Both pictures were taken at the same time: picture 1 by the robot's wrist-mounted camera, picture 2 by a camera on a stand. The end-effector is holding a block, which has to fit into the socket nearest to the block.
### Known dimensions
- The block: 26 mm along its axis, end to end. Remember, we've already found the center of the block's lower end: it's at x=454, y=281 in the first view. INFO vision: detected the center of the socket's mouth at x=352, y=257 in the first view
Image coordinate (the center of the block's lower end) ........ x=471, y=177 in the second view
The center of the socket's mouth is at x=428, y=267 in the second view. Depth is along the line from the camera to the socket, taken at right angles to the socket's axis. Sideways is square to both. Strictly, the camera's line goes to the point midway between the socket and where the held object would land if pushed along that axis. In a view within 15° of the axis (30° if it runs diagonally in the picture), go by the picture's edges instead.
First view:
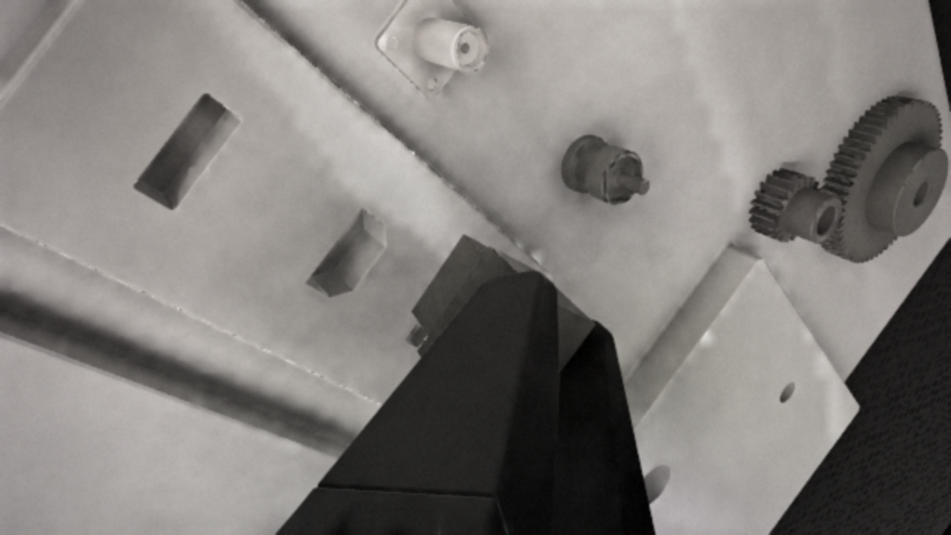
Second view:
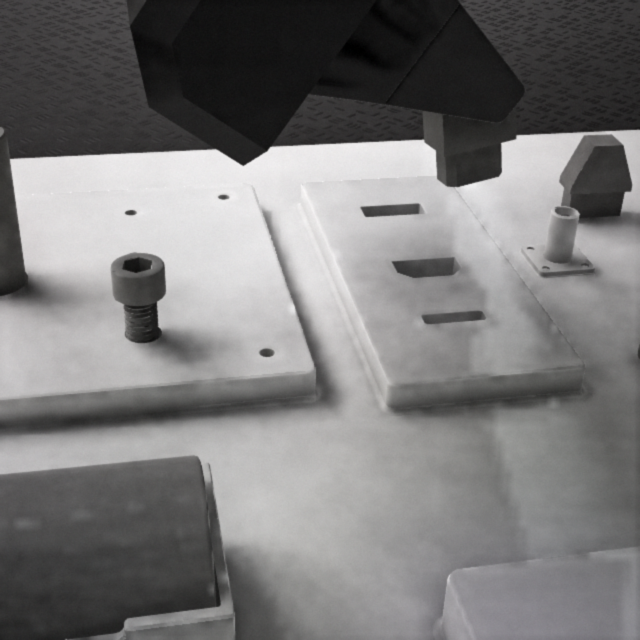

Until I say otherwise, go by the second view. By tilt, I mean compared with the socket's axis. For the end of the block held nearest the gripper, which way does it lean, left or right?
left
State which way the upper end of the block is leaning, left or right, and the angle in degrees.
Left, 8 degrees
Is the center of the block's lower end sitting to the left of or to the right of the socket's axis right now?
Right
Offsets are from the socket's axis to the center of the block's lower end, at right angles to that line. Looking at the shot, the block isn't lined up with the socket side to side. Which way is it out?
Right
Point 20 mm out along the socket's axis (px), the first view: x=395, y=298
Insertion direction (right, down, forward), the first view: [-0.54, -0.38, 0.75]
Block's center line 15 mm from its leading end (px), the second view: x=469, y=123
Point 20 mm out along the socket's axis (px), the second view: x=434, y=202
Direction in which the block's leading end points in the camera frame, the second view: [0.10, 0.85, 0.51]
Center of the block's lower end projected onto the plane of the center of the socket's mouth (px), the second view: x=460, y=268
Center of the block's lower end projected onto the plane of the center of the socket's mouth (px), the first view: x=384, y=227
